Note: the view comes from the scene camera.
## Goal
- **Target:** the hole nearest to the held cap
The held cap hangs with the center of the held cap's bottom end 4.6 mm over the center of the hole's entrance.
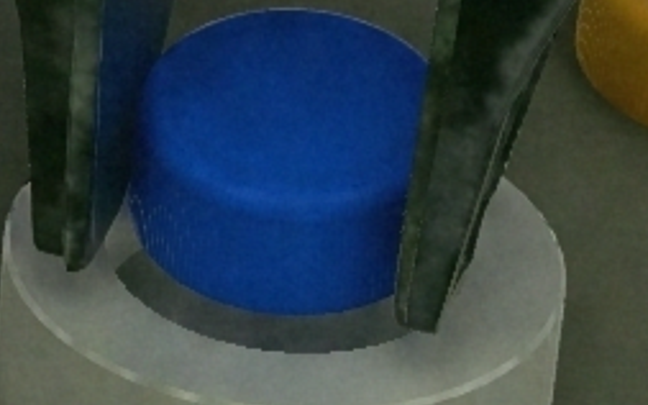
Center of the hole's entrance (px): (286, 250)
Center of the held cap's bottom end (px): (290, 207)
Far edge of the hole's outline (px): (296, 153)
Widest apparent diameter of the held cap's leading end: 324 px
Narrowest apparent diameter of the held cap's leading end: 212 px
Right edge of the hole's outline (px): (466, 268)
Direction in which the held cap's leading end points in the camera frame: [-0.07, 0.77, 0.64]
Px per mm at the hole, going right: 10.4
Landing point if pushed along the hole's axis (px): (286, 247)
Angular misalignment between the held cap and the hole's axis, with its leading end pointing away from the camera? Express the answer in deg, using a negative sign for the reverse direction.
+8
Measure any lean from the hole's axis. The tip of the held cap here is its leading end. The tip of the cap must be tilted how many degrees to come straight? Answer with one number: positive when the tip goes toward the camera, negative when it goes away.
+8°
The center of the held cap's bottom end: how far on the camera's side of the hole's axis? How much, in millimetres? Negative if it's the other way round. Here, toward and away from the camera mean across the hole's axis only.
-0.5
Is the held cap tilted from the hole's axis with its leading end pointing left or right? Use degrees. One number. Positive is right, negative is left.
+2
